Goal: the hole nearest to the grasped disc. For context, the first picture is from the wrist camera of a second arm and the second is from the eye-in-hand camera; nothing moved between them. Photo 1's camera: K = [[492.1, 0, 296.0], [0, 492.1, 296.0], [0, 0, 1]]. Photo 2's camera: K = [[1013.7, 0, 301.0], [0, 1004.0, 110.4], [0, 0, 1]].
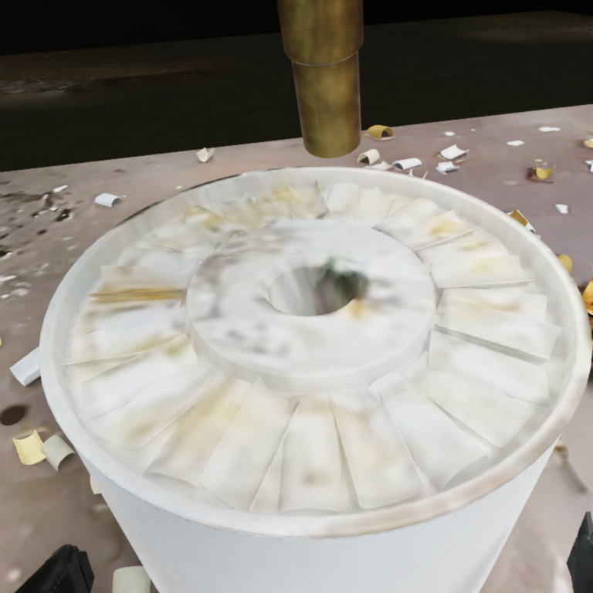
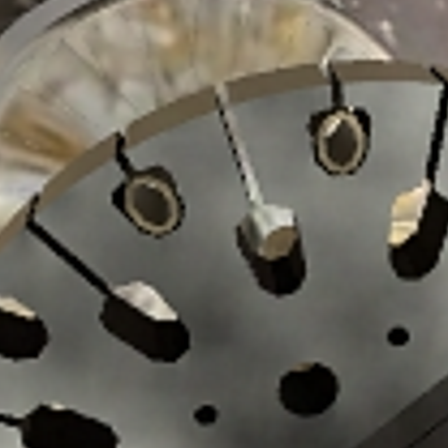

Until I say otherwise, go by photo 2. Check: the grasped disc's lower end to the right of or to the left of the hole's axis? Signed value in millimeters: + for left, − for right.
-9.3

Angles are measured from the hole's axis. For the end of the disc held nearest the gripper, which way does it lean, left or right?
left

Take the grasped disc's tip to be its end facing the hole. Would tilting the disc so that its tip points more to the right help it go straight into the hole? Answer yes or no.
no

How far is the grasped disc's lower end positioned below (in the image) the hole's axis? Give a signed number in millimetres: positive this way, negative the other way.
-3.5

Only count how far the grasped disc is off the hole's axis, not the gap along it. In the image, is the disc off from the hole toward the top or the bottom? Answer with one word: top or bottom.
top

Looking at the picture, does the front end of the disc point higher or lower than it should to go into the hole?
higher

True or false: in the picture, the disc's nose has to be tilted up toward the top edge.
False

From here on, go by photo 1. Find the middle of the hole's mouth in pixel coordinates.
(309, 282)

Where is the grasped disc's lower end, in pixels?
(332, 141)

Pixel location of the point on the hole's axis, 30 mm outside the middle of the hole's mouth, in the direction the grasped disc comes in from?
(305, 177)

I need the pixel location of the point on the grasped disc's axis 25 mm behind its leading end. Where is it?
(322, 27)

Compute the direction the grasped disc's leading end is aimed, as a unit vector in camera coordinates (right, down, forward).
[0.13, 0.61, 0.78]

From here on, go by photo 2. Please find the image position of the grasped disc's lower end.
(288, 251)

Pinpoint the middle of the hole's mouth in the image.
(212, 231)

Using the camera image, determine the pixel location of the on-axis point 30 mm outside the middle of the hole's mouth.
(243, 264)

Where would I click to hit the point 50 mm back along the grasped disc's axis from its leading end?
(321, 365)

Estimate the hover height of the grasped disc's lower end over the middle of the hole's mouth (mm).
34.9 mm

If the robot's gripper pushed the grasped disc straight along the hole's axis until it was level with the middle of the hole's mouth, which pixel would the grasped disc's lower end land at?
(247, 215)

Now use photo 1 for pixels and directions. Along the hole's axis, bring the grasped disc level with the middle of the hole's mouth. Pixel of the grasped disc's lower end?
(331, 264)
